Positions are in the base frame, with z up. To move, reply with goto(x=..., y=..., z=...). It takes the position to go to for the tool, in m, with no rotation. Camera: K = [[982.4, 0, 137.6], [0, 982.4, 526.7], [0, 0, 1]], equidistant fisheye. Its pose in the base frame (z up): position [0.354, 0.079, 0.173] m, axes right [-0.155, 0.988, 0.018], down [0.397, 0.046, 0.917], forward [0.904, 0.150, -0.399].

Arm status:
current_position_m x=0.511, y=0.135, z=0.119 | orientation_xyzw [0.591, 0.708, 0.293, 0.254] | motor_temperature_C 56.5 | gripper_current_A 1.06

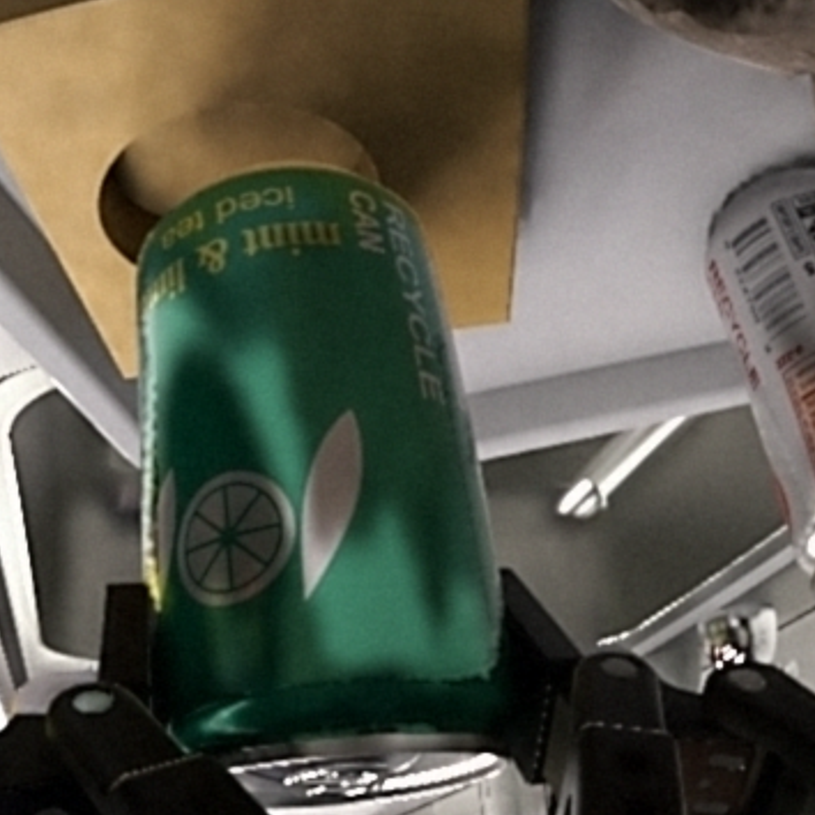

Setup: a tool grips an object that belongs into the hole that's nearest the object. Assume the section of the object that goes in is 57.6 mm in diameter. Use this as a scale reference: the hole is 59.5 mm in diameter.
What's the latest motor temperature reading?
56.5 C
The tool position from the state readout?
x=0.511, y=0.135, z=0.119
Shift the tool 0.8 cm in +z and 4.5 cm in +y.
goto(x=0.511, y=0.180, z=0.127)
